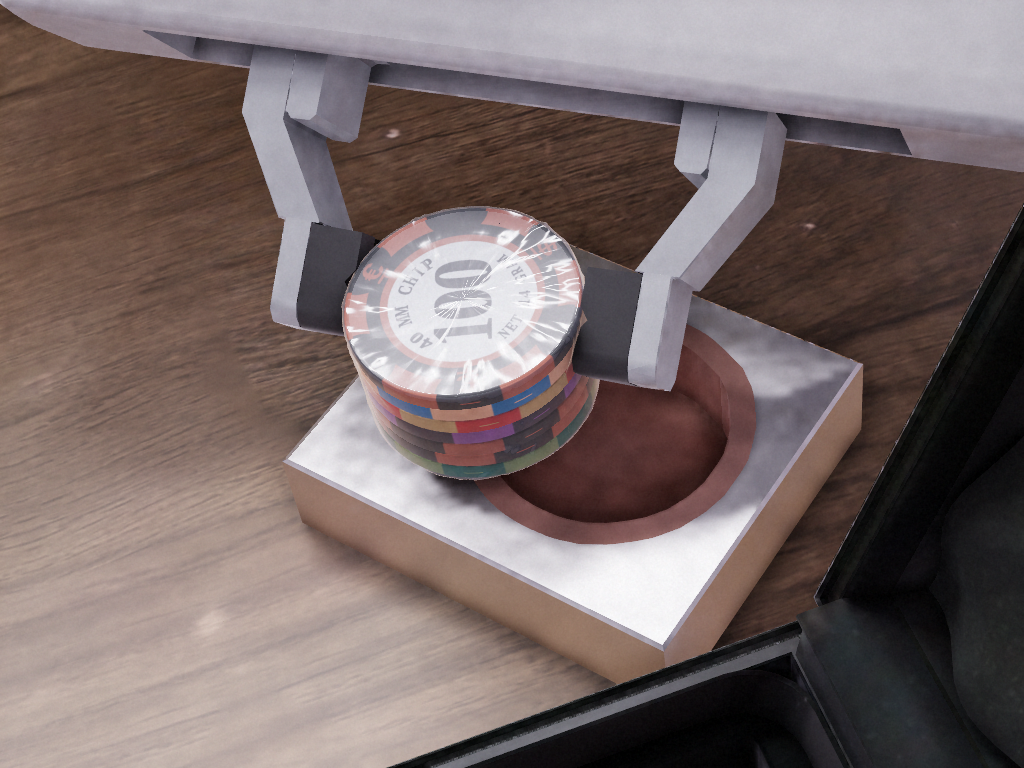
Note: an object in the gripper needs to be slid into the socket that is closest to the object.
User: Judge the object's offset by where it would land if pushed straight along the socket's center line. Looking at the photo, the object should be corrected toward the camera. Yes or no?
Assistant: Yes

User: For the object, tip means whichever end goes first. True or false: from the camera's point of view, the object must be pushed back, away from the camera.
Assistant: False

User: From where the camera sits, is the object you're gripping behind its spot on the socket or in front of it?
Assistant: Behind

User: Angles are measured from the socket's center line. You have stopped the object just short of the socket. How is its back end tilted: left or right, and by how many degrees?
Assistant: Left, 2.2°

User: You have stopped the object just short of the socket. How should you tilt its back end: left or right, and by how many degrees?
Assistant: Right, 2.2°

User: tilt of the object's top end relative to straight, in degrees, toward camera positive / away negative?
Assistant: +3.4°

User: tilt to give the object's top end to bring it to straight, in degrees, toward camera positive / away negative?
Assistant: -3.4°

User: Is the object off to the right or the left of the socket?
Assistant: It's off to the left.

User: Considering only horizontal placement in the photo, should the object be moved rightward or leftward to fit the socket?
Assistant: It should be moved rightward.
